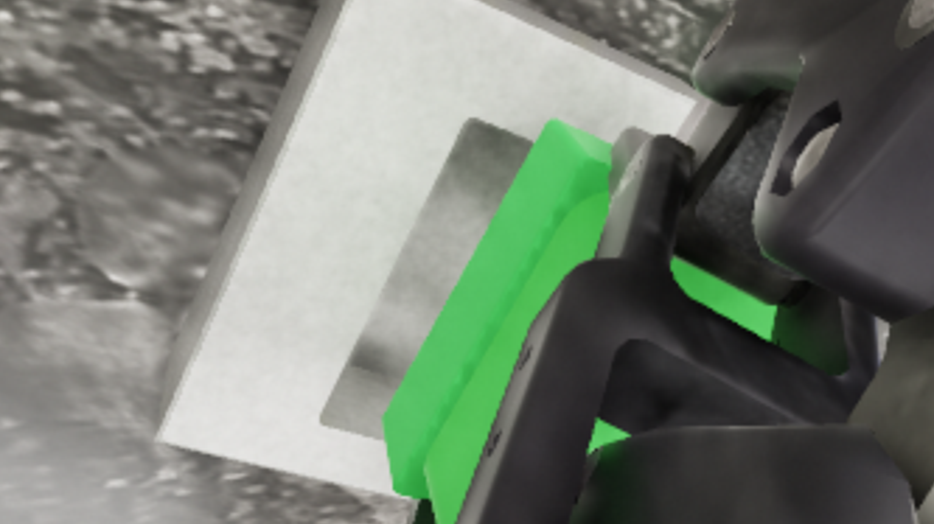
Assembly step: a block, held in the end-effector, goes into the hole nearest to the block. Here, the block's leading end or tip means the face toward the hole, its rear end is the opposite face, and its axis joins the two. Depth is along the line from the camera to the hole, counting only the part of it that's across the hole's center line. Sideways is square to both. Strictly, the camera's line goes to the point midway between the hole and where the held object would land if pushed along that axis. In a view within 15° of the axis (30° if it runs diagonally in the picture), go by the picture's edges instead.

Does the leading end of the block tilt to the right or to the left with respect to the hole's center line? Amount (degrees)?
0°
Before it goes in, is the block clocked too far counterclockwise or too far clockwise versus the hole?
clockwise
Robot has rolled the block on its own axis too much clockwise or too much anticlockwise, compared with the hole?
clockwise
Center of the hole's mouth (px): (470, 304)
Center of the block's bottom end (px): (537, 305)
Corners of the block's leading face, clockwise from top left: (549, 114), (701, 184), (526, 465), (378, 422)
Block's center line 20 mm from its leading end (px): (571, 371)
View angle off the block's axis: 35°
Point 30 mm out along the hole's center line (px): (510, 405)
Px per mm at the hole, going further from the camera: 4.7
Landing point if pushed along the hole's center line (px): (526, 285)
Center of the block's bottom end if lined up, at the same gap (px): (479, 326)
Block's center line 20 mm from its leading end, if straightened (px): (571, 370)
